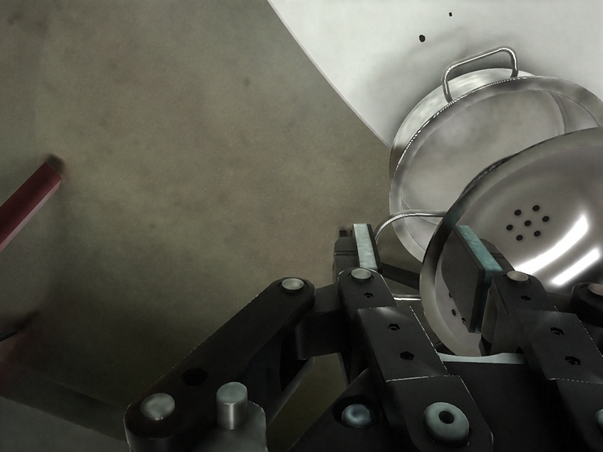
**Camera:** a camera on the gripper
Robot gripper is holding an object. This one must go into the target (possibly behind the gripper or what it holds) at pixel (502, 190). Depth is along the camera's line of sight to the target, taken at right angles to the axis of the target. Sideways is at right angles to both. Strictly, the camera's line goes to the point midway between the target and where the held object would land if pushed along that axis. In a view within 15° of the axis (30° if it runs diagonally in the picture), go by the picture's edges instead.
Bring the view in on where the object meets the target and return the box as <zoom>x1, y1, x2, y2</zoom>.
<zoom>263, 0, 603, 340</zoom>
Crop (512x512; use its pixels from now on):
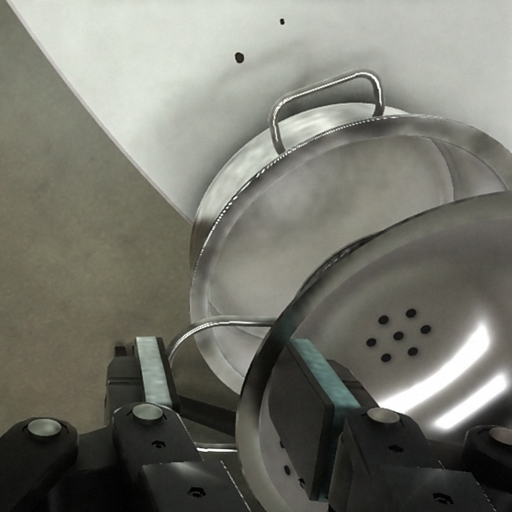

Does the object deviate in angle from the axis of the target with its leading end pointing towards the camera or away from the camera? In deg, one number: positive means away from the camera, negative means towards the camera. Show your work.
If it were straight, the object would be seen about 41° from end-on
It's seen about 37° from end-on
Its back end leans 41 - 37 = 4° towards the camera, so its leading end points away from the camera
Answer: 4

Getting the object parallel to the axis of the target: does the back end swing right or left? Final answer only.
left

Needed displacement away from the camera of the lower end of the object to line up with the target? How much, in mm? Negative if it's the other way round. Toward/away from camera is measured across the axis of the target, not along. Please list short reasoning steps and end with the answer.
Leading end at x=387, y=323, target at x=360, y=287
Gap along the axis ≈ 17.9 mm
Pushed straight in, it lands at x=362, y=291
Its miss has a component of 4.6 px away from the camera
Scale that way ≈ 2.72 px/mm
Offset = 4.6 / 2.72 = 1.7 mm
Answer: -1.7

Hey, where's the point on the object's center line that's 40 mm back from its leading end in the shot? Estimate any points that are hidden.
x=462, y=407

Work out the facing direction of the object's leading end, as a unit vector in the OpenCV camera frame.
[0.00, -0.49, 0.87]

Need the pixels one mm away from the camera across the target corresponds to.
2.7

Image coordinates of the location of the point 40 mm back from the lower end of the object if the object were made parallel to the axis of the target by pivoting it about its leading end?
x=460, y=418

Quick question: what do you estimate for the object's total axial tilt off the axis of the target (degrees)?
4 degrees
